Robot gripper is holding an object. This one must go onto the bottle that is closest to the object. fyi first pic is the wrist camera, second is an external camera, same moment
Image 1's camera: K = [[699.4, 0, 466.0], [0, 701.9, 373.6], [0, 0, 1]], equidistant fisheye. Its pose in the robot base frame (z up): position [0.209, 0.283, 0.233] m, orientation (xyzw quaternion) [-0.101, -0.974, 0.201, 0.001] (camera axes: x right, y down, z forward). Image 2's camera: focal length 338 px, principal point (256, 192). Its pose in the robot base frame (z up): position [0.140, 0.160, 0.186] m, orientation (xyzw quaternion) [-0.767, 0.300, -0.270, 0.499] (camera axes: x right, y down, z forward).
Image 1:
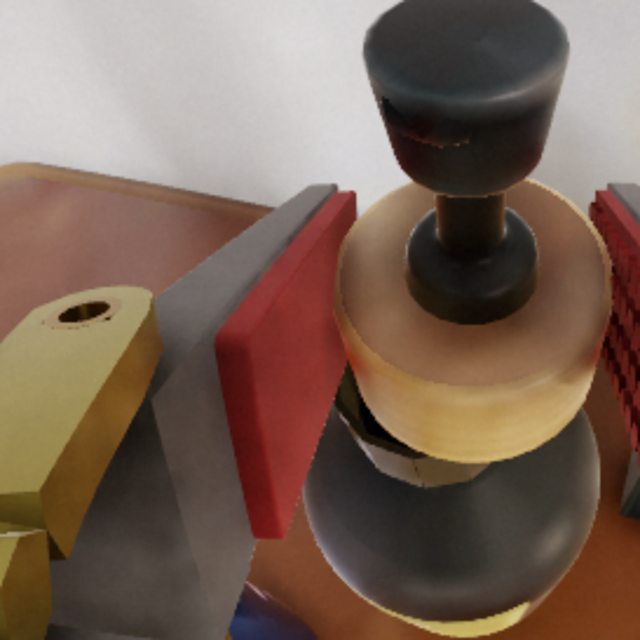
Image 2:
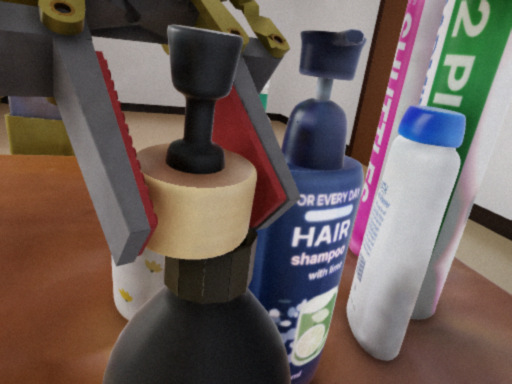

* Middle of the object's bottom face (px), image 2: (190, 225)
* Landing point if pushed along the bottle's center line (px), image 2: (190, 234)
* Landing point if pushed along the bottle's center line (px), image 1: (474, 362)
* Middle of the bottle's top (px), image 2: (211, 229)
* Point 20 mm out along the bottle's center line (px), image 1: (410, 303)
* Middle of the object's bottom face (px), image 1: (474, 353)

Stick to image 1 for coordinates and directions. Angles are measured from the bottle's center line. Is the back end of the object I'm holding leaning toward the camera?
No.

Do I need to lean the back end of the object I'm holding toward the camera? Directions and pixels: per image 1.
Yes.
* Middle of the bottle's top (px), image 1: (424, 363)
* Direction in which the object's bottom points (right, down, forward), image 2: [-0.15, 0.89, 0.43]

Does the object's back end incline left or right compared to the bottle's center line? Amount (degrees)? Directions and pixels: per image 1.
2 degrees right
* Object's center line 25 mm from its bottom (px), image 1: (471, 253)
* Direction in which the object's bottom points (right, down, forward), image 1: [0.02, 0.47, 0.88]

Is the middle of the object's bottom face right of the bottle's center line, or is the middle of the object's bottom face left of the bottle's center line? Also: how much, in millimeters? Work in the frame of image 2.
7.1 mm left

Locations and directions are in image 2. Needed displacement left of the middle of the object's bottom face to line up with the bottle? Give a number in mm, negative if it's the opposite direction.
-7.1
